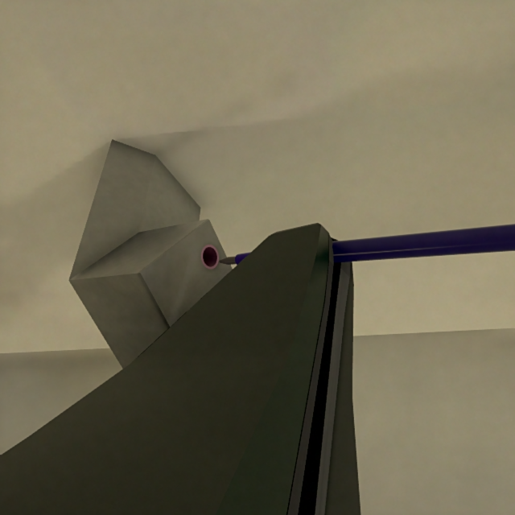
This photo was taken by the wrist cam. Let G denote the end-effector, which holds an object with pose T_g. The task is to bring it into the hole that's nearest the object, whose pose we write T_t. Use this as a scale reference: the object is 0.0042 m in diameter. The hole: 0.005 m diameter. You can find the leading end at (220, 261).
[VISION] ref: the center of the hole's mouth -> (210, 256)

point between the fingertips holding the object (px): (282, 249)
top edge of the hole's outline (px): (208, 246)
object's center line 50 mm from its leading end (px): (447, 242)
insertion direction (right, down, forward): [-0.76, 0.08, 0.64]
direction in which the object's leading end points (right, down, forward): [-0.79, 0.07, 0.62]
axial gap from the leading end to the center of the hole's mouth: 9.5 mm
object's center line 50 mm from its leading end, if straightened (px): (443, 236)
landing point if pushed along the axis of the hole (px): (191, 264)

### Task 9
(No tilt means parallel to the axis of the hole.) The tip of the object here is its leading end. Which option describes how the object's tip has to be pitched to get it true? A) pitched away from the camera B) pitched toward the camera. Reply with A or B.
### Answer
A

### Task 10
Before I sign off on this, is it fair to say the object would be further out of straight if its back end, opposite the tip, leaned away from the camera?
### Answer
Yes

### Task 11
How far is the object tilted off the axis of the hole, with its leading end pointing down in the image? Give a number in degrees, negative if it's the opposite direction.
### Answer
-1

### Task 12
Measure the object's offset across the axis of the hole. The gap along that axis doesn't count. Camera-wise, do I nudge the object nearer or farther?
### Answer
farther

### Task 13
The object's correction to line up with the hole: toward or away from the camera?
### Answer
Away
